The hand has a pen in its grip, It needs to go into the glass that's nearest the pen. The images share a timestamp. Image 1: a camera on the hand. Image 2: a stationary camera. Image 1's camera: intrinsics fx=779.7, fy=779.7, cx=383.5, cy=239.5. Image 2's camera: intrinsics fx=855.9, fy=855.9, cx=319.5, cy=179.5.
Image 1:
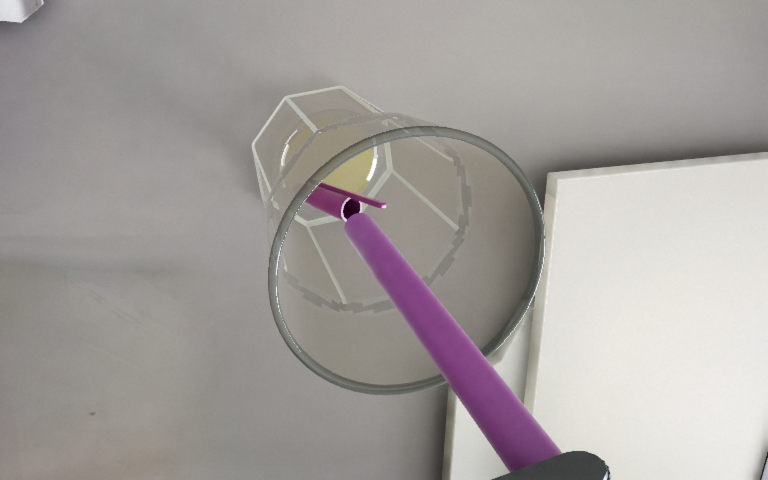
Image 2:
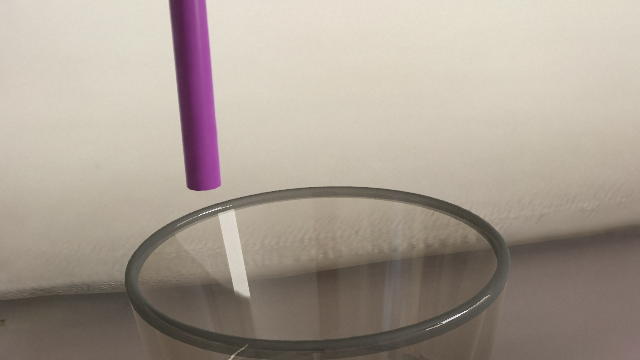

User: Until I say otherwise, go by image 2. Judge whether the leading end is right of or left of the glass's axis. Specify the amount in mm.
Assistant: Left, 25.3 mm
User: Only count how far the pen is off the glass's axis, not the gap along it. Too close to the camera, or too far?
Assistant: Too far.
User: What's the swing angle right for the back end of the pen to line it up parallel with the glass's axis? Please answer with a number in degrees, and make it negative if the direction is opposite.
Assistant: -1
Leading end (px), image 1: [359, 227]
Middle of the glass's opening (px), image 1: [414, 271]
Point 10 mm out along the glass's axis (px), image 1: [426, 285]
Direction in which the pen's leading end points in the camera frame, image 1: [-0.31, -0.38, 0.87]
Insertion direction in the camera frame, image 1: [-0.30, -0.38, 0.88]
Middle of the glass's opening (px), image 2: [316, 248]
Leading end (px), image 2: [204, 184]
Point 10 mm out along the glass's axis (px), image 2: [314, 208]
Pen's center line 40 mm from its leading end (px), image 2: [189, 19]
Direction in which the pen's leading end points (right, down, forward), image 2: [0.04, 0.94, 0.33]
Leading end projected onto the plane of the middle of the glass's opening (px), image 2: [209, 232]
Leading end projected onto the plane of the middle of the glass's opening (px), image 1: [347, 211]
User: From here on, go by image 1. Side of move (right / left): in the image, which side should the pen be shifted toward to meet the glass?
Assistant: Right
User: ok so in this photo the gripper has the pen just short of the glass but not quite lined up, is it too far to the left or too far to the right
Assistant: too far to the left
